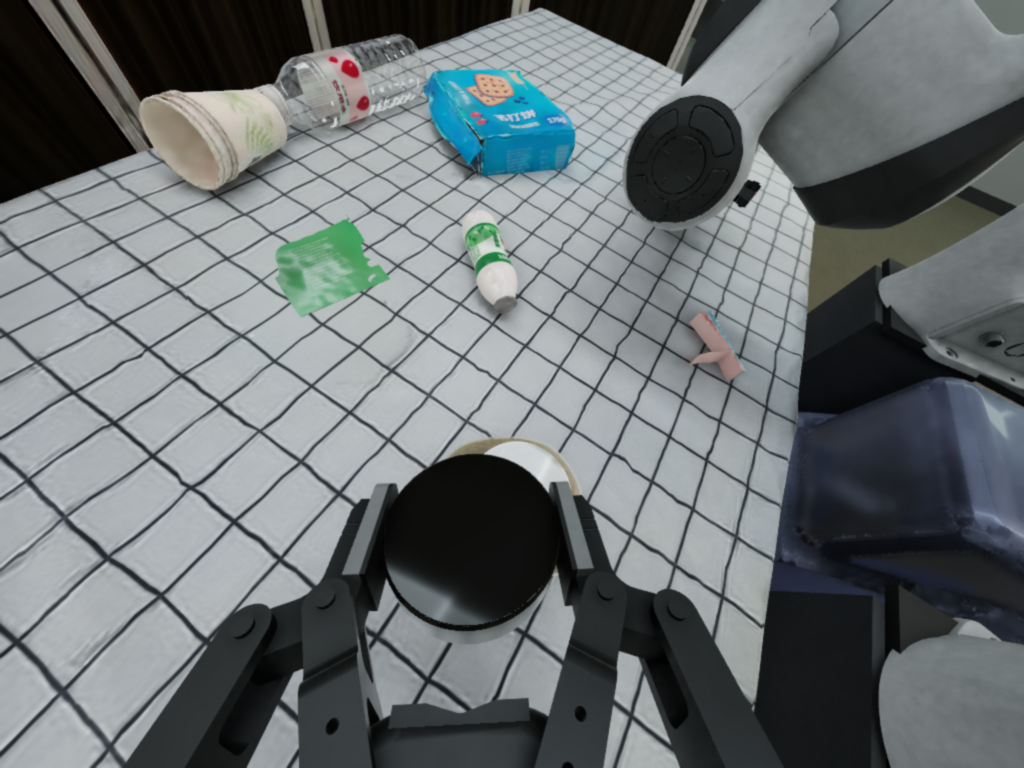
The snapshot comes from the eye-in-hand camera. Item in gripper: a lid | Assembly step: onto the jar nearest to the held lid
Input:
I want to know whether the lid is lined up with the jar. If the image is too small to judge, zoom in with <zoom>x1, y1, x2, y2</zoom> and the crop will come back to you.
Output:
<zoom>160, 368, 560, 768</zoom>
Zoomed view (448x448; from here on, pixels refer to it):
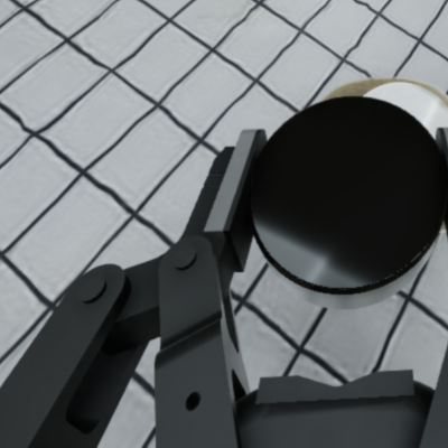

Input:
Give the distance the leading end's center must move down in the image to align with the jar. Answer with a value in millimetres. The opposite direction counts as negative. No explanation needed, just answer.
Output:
-25.1

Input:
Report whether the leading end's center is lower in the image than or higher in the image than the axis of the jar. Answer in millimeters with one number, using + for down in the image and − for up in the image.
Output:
25.1

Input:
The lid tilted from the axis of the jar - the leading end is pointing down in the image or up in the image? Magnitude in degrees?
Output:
19 deg down

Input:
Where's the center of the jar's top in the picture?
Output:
[403, 139]

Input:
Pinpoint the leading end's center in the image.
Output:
[351, 198]

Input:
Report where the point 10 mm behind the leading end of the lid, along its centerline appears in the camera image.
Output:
[351, 186]

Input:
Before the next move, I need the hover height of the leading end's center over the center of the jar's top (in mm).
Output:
19.7

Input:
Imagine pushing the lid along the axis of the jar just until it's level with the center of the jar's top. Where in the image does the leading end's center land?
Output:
[347, 202]

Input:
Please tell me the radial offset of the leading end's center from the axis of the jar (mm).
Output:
33.9
